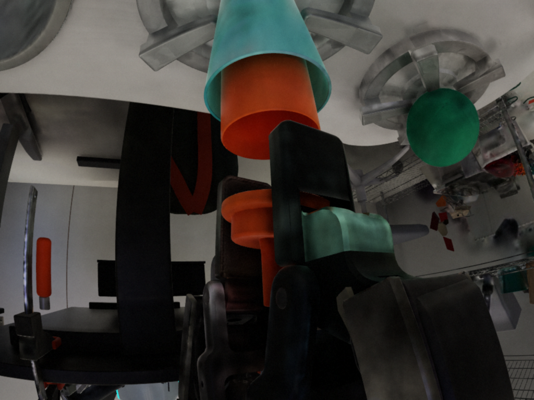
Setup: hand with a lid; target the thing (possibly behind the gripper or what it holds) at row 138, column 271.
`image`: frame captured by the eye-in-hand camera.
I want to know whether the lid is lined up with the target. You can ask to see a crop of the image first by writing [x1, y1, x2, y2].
[140, 60, 430, 350]
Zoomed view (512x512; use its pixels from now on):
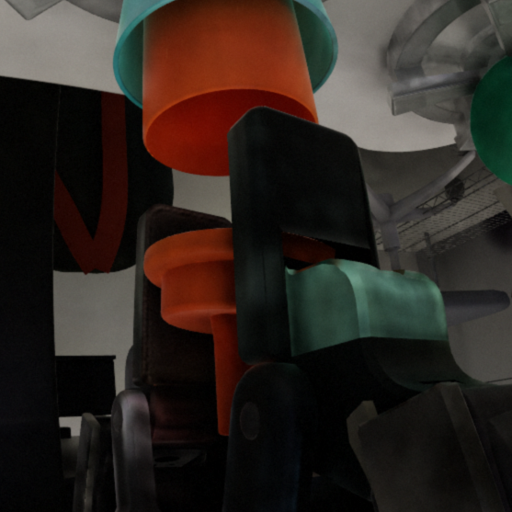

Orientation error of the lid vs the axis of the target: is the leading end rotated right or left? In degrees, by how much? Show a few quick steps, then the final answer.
Leading end at (244, 264)
20 mm back along its center line: (239, 376)
If it were straight, that would be at (256, 376)
The difference has a component of 16.5 px left
At about 5.89 px/mm, that's 16.5 / 5.89 = 2.8 mm
Its rear end leans asin(2.8 / 20) = 8° that way, so its leading end points right
Answer: right, 8°

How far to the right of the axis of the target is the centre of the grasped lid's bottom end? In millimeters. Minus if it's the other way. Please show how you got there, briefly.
Leading end at (244, 264), target at (231, 139)
Gap along the axis ≈ 26.0 mm
Pushed straight on, it lands at (230, 138)
Its miss has a component of 1.4 px left
Scale that way ≈ 5.03 px/mm
Offset = 1.4 / 5.03 = 0.3 mm
Answer: -0.3

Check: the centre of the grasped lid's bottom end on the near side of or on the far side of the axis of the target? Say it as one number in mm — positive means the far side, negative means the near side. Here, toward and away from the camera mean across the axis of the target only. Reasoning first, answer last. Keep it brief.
Leading end at (244, 264), target at (231, 139)
Gap along the axis ≈ 26.0 mm
Pushed straight on, it lands at (230, 138)
Its miss has a component of 0.8 px to the near side
Scale that way ≈ 2.52 px/mm
Offset = 0.8 / 2.52 = 0.3 mm
Answer: -0.3

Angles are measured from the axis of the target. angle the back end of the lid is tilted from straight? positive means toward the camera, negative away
+2°
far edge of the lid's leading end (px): (246, 289)
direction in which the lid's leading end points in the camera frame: [0.05, -0.94, 0.33]
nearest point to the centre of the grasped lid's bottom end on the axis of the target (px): (245, 264)
